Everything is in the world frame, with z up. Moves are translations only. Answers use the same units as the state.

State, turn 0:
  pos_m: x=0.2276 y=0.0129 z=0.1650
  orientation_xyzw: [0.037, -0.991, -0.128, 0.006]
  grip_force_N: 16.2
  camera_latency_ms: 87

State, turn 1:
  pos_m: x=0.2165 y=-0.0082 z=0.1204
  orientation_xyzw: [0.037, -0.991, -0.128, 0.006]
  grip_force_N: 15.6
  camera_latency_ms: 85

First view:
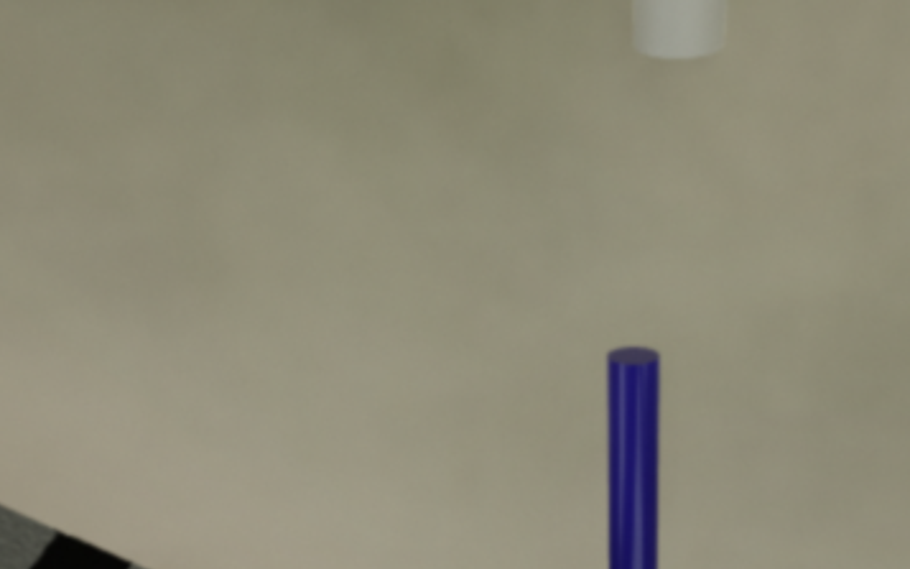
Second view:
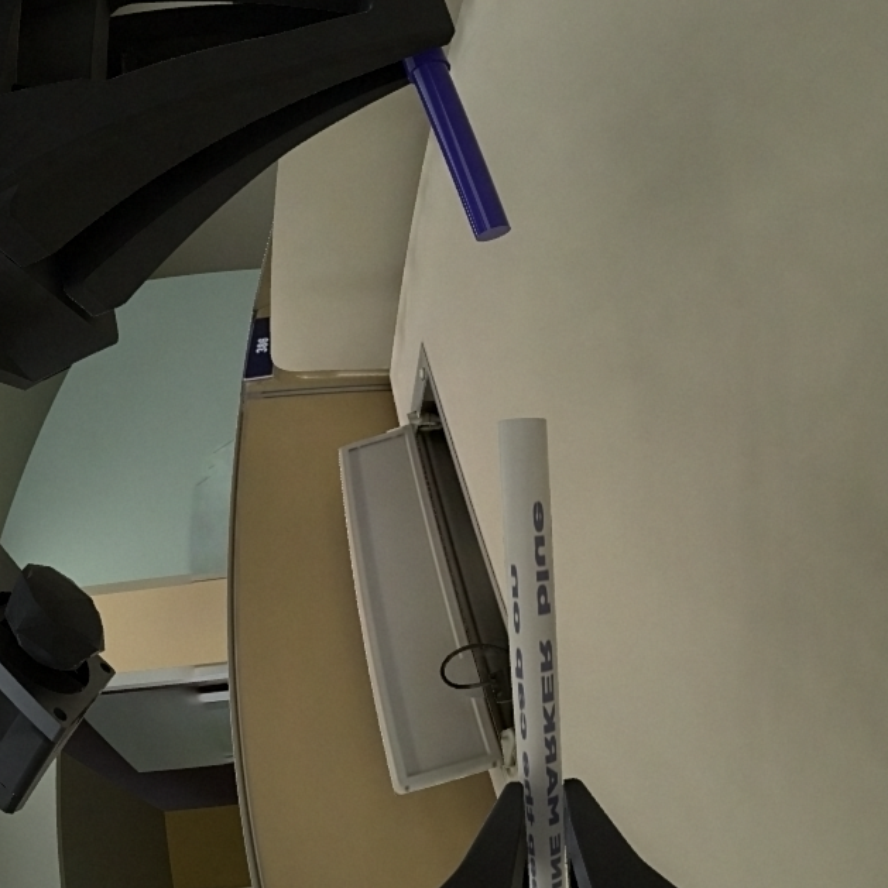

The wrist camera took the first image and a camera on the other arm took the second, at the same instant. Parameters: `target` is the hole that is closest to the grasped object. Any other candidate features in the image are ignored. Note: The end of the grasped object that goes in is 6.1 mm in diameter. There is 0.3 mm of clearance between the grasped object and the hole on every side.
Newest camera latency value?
85 ms
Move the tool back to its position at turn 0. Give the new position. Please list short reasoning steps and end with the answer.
Now at x=0.2165 y=-0.0082 z=0.1204
Move by x=0.0111 y=0.0211 z=0.0446
x: 0.2165 + 0.0111 = 0.2276
y: -0.0082 + 0.0211 = 0.0129
z: 0.1204 + 0.0446 = 0.1650
=> x=0.2276 y=0.0129 z=0.1650
